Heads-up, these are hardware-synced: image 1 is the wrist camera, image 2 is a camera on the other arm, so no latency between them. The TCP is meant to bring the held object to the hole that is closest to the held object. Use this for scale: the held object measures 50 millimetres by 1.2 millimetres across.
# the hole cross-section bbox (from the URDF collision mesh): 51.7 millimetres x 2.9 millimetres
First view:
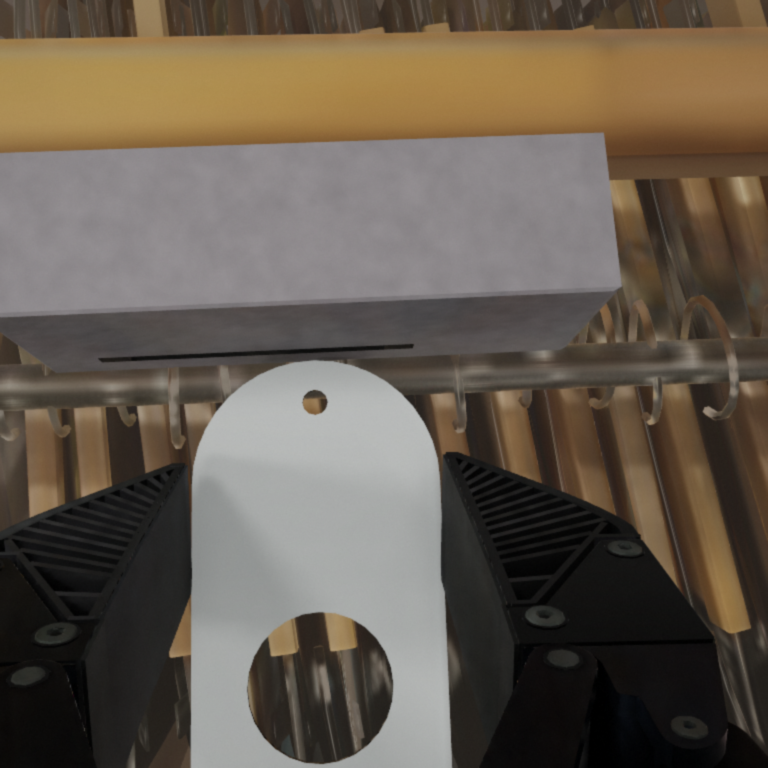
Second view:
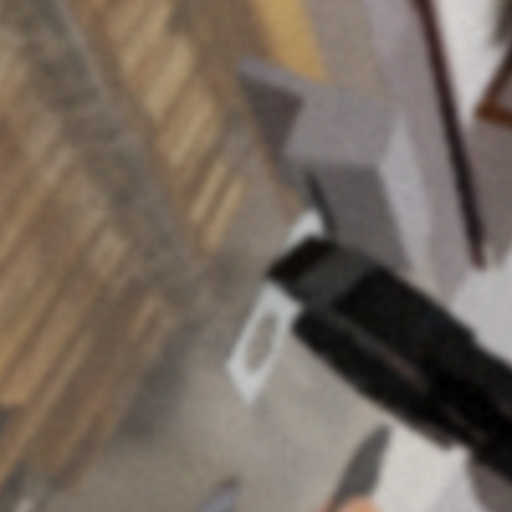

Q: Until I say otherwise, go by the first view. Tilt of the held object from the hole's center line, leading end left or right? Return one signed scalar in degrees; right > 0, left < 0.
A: 1

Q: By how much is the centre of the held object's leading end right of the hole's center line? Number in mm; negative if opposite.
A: 11.4

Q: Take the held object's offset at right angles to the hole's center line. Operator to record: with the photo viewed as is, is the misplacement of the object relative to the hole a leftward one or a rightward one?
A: Rightward

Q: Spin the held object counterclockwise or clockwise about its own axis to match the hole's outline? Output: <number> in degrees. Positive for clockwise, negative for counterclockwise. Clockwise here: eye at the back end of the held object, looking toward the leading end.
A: 0

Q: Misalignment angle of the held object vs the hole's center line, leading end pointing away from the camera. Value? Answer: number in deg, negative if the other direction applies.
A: -3

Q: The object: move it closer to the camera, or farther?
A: Closer
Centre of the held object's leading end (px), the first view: (314, 360)
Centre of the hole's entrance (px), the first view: (257, 353)
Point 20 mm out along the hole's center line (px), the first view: (260, 450)
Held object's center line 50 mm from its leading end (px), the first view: (319, 608)
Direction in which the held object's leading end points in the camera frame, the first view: [-0.03, -0.99, 0.17]
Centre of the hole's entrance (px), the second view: (321, 204)
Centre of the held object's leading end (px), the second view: (318, 217)
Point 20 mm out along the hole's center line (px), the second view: (306, 243)
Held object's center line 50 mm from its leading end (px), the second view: (273, 312)
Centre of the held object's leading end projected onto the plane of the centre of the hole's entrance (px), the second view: (319, 214)
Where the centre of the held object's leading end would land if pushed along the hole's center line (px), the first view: (314, 354)

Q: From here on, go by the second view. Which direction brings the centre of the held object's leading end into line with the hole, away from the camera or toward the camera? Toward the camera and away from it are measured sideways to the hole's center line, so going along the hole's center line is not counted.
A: Toward

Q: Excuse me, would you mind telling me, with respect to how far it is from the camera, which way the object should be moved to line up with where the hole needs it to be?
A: Nearer the camera

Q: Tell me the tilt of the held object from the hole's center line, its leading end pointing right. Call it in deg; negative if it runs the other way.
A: 3

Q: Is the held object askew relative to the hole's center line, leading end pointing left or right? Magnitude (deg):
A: Right, 3°
